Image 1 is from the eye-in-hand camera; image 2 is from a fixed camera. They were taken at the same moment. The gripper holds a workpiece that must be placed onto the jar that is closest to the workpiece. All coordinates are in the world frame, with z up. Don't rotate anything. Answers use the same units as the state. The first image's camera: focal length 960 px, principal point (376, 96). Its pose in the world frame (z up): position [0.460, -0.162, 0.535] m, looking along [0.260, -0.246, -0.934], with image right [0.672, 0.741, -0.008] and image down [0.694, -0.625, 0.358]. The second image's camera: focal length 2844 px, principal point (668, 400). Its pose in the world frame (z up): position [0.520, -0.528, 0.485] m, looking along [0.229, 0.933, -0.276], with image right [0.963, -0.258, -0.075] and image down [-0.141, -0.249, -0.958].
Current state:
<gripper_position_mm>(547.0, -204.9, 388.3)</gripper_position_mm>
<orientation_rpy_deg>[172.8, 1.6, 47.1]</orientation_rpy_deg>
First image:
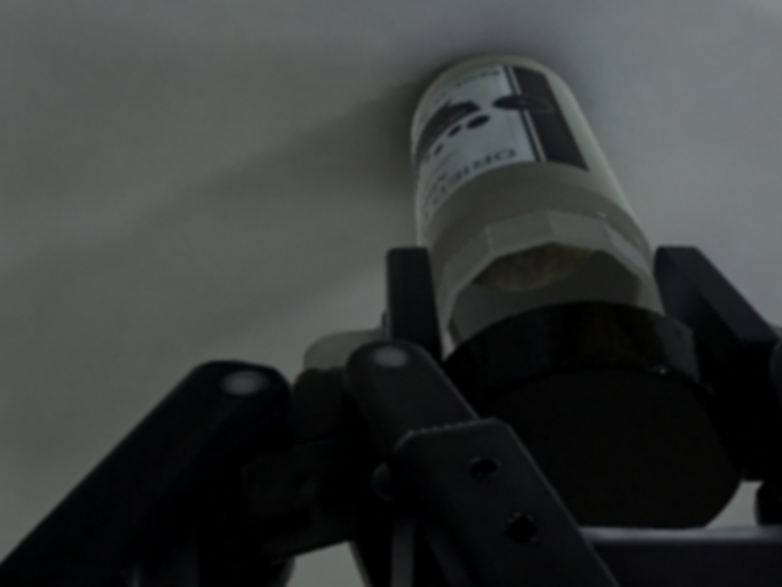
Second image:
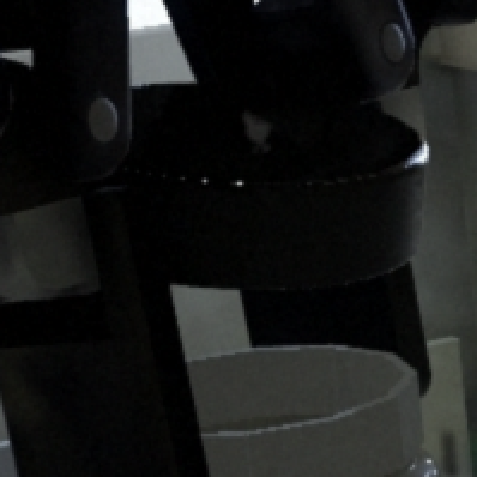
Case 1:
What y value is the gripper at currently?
-204.9 mm

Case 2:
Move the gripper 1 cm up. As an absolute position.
(547.0, -204.9, 398.3)

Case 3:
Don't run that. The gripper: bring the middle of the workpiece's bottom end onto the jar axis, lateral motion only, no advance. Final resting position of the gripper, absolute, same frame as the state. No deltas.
(547.4, -205.0, 388.3)
